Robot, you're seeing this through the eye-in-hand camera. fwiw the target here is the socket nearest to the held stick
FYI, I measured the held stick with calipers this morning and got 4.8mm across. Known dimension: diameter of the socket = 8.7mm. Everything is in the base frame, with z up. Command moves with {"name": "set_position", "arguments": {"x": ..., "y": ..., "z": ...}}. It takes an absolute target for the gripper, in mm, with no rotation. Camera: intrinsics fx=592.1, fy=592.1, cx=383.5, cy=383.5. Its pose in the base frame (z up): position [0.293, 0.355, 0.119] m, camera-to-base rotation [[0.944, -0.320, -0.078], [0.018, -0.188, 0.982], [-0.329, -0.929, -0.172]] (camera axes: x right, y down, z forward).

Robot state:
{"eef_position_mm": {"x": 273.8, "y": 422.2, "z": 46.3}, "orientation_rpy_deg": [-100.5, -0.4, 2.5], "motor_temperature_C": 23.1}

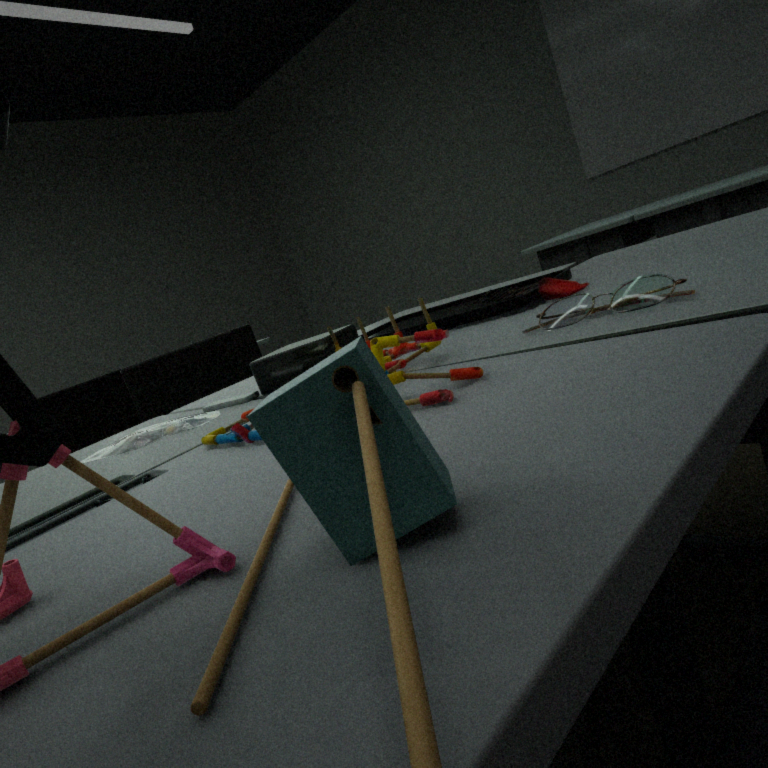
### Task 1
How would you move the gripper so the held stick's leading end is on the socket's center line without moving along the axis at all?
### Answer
{"name": "set_position", "arguments": {"x": 270.2, "y": 422.2, "z": 50.4}}
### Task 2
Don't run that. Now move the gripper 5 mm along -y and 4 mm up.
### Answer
{"name": "set_position", "arguments": {"x": 273.8, "y": 417.2, "z": 50.3}}
